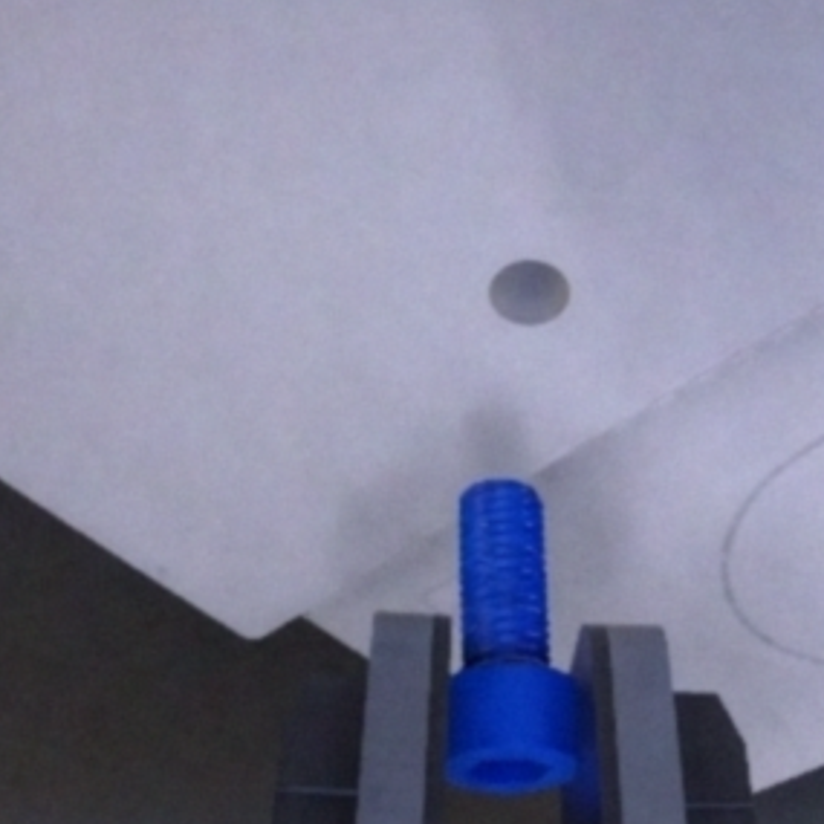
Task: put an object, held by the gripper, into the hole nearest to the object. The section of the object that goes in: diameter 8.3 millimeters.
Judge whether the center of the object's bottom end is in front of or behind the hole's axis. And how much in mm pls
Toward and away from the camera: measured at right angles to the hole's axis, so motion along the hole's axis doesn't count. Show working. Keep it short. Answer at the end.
Leading end at (500, 500), hole at (529, 294)
Gap along the axis ≈ 27.5 mm
Pushed straight in, it lands at (504, 334)
Its miss has a component of 40.4 px away from the viewer
Scale that way ≈ 6.96 px/mm
Offset = 40.4 / 6.96 = 5.8 mm
Answer: Behind, 5.8 mm
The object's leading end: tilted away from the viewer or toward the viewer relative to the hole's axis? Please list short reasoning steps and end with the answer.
If it were straight, the object would be seen about 45° from end-on
It's seen about 58° from end-on
Its rear end leans 58 - 45 = 13° away from the viewer, so its leading end points toward the viewer
Answer: Toward
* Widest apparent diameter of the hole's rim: 79 px
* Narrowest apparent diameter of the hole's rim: 64 px
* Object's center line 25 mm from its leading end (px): (510, 737)
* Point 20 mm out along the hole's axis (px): (530, 408)
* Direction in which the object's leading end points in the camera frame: [-0.04, -0.89, 0.45]
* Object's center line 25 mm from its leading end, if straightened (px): (497, 708)
